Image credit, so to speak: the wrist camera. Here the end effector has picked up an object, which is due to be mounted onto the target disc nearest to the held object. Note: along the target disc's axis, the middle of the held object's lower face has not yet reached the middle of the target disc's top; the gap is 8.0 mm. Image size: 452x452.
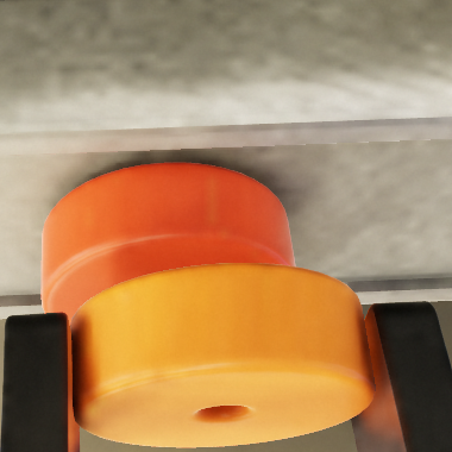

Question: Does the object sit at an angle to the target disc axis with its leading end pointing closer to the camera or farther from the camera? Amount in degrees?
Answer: 8° closer
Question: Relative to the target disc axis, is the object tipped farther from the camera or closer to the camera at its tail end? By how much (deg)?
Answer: 8° farther
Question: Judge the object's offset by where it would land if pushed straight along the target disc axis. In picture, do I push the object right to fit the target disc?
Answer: No
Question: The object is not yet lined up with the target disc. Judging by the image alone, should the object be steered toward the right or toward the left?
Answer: Toward the left
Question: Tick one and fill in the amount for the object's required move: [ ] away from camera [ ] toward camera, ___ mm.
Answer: Away from camera, 12.0 mm
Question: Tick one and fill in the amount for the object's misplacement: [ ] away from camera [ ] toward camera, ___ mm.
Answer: Toward camera, 12.0 mm
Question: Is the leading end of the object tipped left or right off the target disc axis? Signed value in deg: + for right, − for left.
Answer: 0
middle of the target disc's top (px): (170, 305)
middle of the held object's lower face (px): (214, 315)
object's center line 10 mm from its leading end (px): (222, 400)
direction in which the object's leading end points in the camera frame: [-0.05, -0.86, 0.50]
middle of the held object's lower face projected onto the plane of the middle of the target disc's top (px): (208, 256)
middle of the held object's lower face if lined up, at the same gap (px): (173, 362)
